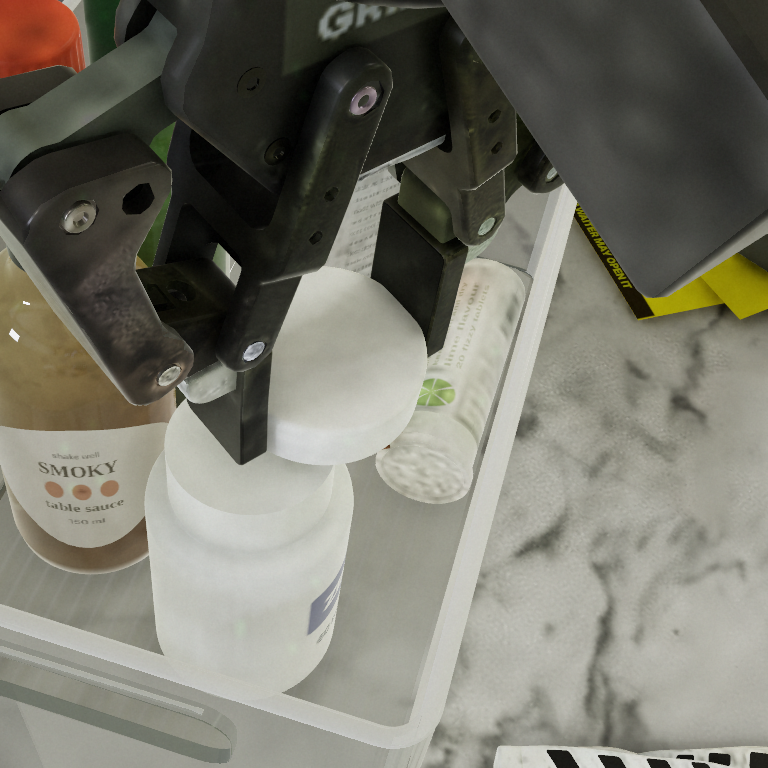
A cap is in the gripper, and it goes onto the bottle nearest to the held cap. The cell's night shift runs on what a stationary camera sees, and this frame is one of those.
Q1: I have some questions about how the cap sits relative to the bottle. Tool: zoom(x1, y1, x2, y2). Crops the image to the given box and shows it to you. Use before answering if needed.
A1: zoom(110, 150, 570, 610)
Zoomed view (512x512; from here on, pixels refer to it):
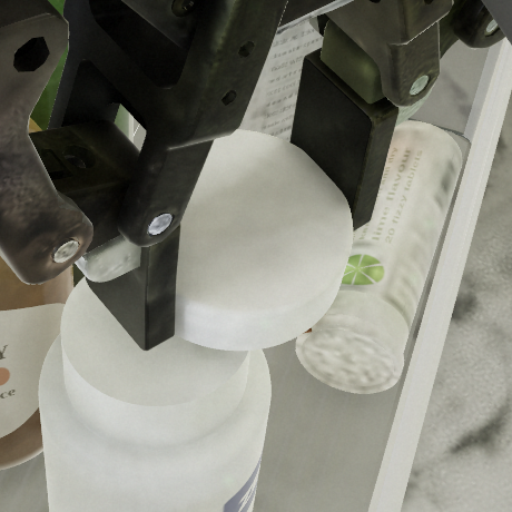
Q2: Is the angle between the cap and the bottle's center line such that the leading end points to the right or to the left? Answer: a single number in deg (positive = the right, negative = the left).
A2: -3
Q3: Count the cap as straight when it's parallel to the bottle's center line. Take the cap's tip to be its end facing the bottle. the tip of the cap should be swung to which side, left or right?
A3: right
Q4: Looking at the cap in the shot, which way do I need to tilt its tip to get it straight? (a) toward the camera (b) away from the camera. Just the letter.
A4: a
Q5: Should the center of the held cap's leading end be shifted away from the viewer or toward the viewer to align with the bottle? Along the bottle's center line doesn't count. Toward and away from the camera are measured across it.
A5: Toward
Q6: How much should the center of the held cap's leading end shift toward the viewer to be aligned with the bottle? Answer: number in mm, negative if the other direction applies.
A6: 8.7
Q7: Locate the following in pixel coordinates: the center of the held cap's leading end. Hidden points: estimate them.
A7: (231, 254)
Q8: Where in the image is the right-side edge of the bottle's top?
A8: (253, 329)
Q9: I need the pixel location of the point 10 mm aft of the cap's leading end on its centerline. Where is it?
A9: (237, 226)
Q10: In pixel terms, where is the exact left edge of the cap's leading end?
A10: (118, 244)
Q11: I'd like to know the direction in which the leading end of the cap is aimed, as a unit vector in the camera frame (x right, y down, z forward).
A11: [-0.15, 0.56, 0.82]
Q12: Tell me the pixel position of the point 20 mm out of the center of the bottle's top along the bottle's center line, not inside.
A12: (158, 266)
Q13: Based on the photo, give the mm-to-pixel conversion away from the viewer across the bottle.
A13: 3.9
